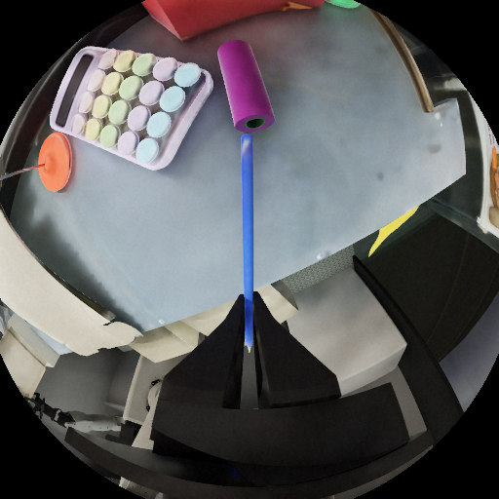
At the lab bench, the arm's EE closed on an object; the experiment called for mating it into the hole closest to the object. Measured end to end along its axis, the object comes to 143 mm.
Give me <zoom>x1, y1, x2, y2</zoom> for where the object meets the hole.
<zoom>180, 110, 280, 210</zoom>
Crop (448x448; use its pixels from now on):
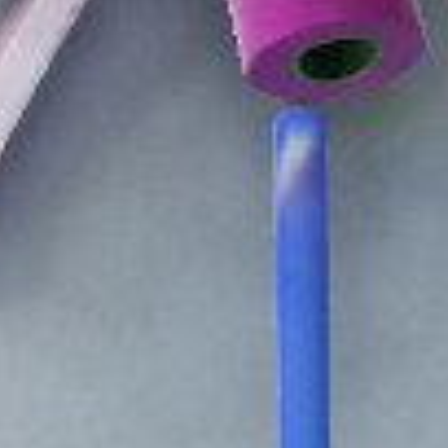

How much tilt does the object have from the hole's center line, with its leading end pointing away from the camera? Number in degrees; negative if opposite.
-7

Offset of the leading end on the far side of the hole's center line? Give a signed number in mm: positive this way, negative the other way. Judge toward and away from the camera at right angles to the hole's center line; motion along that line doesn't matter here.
-4.1

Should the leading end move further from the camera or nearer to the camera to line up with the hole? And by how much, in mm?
4.1 mm further

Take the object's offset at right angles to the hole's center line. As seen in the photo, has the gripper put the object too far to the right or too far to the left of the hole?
It has put it too far to the left.

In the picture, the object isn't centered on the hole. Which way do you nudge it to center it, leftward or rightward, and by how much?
Rightward, 5.1 mm

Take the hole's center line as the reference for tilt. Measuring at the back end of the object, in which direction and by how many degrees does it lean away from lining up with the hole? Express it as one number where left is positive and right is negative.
+12°

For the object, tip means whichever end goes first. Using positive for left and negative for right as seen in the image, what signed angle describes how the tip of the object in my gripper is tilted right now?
-12°
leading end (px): (301, 107)
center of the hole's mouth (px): (337, 60)
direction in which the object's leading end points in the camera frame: [-0.01, -0.94, -0.35]
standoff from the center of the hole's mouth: 6.7 mm
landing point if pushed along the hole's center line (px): (288, 55)
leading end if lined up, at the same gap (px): (349, 111)
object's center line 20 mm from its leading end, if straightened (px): (339, 277)
